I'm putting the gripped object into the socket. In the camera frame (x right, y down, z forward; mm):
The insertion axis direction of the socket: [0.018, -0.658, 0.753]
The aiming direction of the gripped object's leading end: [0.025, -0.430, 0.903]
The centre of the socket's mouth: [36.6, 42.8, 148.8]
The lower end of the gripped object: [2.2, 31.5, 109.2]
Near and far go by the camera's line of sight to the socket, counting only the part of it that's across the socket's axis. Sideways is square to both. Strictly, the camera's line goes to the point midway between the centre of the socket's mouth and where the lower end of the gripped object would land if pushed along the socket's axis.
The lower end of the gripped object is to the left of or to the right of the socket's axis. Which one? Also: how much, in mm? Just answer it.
Left, 28.1 mm
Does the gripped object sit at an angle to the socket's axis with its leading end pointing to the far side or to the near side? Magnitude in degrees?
Far side, 16 degrees
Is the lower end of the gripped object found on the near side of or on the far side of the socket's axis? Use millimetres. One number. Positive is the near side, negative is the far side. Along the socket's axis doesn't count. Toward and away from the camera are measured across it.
39.5
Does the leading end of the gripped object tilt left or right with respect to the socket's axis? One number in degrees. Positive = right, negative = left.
-2
